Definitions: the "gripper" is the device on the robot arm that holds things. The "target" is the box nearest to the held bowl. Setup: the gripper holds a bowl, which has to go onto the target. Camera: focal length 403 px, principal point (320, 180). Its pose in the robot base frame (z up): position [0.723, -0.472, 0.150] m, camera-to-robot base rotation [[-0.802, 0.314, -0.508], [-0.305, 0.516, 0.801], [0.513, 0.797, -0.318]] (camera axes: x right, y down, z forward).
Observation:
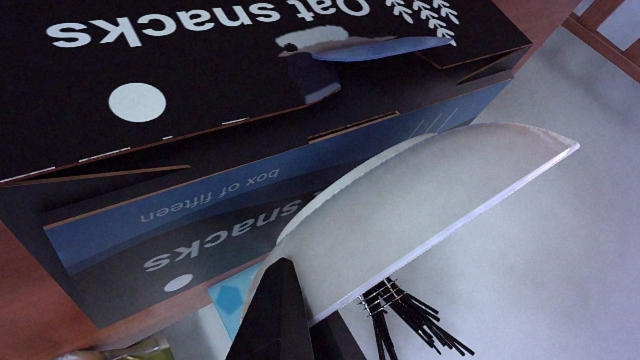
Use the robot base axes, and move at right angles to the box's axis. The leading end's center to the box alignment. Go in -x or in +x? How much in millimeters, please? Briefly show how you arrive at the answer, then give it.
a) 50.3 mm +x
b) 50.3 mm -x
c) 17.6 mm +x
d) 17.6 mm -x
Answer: Move right ≈ -19.8 mm, along [-0.84, -0.55, 0.00]
Move away from the camera ≈ -1.7 mm, along [-0.55, 0.84, 0.00]
x: -19.8 × -0.84 + -1.7 × -0.55 = 17.6 mm
So: c
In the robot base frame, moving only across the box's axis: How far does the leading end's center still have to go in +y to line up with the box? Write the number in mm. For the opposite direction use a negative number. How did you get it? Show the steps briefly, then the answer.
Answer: Move right ≈ -19.8 mm, along [-0.84, -0.55, 0.00]
Move away from the camera ≈ -1.7 mm, along [-0.55, 0.84, 0.00]
y: -19.8 × -0.55 + -1.7 × 0.84 = 9.5 mm
So: 9.5
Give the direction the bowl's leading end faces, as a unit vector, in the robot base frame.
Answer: [0.02, -0.01, -1.00]
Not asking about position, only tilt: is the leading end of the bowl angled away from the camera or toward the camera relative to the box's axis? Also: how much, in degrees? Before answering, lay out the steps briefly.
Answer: If it were straight, the bowl would be seen about 77° from end-on
It's seen about 78° from end-on
Its rear end leans 78 - 77 = 1° away from the camera, so its leading end points toward the camera
So: Toward, 1 degree
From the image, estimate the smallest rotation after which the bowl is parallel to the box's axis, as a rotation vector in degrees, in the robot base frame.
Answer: [0, 1, 0]
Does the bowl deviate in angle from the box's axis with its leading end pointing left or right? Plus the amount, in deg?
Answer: Left, 1 degree
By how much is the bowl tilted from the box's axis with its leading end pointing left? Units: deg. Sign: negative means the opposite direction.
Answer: 1
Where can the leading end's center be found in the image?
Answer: (360, 196)
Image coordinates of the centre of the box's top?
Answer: (316, 199)
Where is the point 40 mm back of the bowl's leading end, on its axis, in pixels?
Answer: (407, 263)
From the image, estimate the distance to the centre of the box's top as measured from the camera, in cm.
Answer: 20.9 cm
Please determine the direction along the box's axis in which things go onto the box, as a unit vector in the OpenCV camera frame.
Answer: [-0.51, -0.80, 0.32]
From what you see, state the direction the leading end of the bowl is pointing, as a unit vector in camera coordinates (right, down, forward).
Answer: [-0.53, -0.79, 0.30]
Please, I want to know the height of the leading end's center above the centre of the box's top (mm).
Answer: 11.1 mm
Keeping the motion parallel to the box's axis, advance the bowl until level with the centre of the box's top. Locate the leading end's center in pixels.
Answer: (349, 179)
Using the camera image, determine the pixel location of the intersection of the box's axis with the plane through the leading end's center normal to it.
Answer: (327, 217)
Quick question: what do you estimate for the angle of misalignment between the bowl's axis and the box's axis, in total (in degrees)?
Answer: 1 degree
